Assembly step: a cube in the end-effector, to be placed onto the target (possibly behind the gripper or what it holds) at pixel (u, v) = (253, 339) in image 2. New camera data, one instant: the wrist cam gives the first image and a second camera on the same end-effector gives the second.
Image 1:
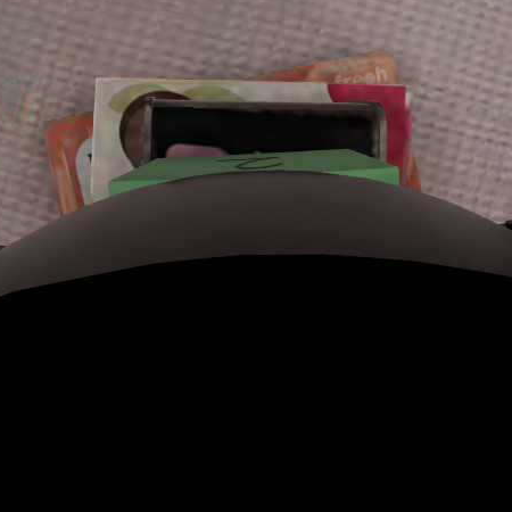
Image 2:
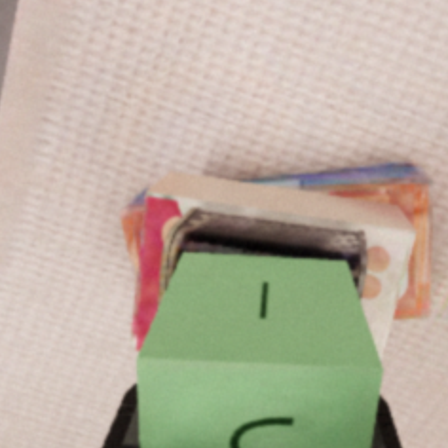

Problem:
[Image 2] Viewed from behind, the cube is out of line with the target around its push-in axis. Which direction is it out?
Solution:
Counterclockwise
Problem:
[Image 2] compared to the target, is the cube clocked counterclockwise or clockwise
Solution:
counterclockwise
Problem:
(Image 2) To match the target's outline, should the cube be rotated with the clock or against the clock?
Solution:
with
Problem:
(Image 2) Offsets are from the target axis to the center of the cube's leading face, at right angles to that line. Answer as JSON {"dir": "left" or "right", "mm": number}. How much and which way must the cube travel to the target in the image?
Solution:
{"dir": "left", "mm": 2.5}
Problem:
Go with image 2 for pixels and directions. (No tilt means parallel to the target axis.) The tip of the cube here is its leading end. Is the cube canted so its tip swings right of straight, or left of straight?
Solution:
Left
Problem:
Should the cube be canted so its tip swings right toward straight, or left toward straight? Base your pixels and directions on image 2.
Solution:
Right
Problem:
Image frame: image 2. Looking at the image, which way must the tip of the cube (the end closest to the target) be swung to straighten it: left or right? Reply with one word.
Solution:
right
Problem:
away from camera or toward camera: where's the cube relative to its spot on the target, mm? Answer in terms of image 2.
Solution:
toward camera, 8.9 mm
